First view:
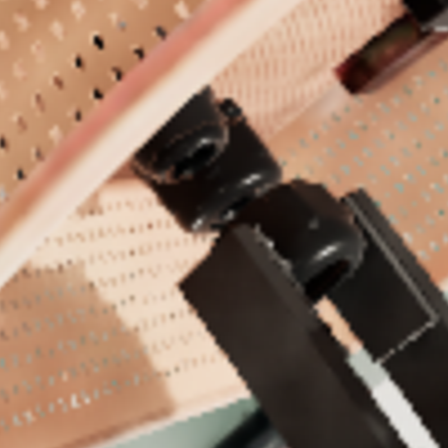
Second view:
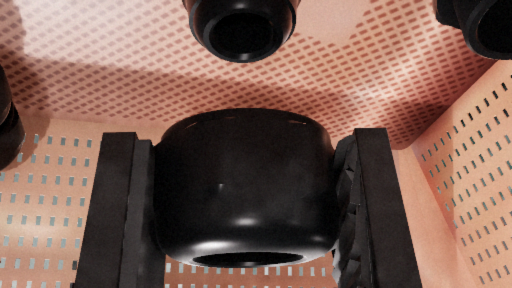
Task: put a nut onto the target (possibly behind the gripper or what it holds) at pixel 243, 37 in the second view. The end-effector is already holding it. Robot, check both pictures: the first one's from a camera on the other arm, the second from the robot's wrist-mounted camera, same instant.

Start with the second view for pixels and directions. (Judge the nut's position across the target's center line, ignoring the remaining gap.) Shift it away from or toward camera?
Toward
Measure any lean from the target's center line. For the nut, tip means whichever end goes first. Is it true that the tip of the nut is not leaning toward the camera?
No
